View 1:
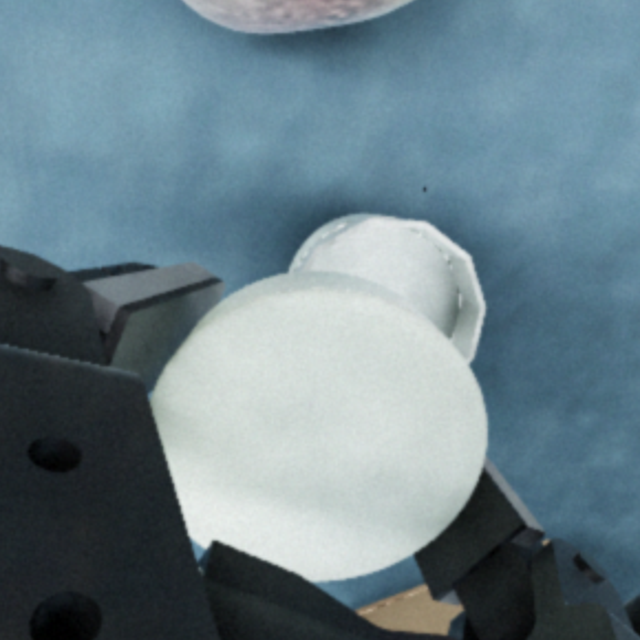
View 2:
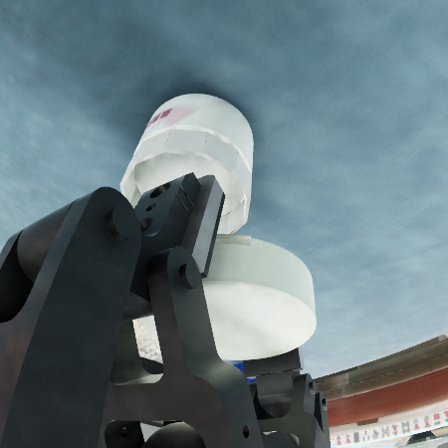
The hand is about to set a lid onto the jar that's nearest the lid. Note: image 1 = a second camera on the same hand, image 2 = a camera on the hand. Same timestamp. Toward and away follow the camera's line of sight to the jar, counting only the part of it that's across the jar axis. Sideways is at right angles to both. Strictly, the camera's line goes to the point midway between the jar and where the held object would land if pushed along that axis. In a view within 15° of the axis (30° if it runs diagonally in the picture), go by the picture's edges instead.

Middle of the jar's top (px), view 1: (383, 329)
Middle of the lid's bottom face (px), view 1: (313, 417)
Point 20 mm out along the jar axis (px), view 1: (401, 354)
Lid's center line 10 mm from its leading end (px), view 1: (315, 444)
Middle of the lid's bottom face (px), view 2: (229, 287)
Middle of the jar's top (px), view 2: (183, 203)
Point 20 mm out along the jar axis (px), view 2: (174, 243)
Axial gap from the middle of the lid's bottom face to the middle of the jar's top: 33.9 mm
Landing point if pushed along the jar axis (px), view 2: (236, 212)
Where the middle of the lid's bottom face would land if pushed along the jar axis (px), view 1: (308, 358)
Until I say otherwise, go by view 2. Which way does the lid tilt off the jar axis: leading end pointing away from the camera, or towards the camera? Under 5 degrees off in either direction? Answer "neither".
neither
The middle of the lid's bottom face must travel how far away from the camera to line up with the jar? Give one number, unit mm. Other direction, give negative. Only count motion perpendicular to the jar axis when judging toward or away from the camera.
-0.3
